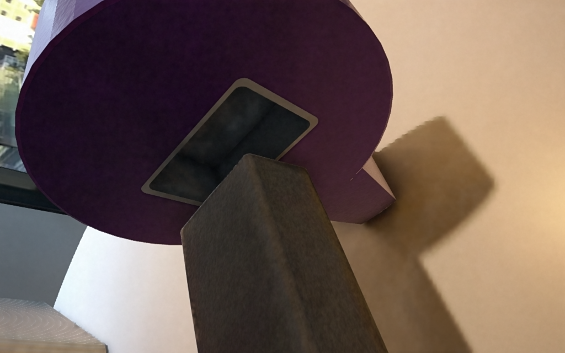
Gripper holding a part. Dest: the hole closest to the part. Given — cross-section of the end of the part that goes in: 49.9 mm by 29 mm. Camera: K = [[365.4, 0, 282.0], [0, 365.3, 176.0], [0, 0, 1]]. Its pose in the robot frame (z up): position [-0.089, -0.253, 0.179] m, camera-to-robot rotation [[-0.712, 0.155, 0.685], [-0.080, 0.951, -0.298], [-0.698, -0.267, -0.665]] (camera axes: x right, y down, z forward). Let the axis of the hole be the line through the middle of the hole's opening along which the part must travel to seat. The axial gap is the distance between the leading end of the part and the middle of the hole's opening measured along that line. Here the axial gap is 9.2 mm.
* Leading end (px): [240, 198]
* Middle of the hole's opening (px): [228, 156]
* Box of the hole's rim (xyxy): [146, 81, 313, 207]
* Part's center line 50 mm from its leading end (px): [276, 328]
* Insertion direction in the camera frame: [-0.27, -0.76, 0.59]
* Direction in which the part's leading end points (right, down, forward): [-0.29, -0.76, 0.58]
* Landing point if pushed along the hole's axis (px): [235, 179]
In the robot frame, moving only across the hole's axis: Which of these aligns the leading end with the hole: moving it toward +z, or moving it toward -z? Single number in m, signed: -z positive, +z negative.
-0.0108
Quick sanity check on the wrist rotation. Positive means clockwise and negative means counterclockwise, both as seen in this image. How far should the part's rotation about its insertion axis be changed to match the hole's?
6.3°
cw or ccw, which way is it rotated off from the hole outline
ccw
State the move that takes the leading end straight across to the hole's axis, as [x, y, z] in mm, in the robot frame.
[-8.7, -4.7, 10.8]
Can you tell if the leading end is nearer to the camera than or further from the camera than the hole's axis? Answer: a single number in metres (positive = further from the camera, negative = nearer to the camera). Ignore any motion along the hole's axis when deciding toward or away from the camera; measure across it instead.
0.0147
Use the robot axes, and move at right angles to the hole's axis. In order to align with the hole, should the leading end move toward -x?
Yes
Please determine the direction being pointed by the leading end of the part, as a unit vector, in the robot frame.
[0.49, -0.87, 0.02]
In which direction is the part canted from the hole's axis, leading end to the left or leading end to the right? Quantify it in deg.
Left, 1.4°
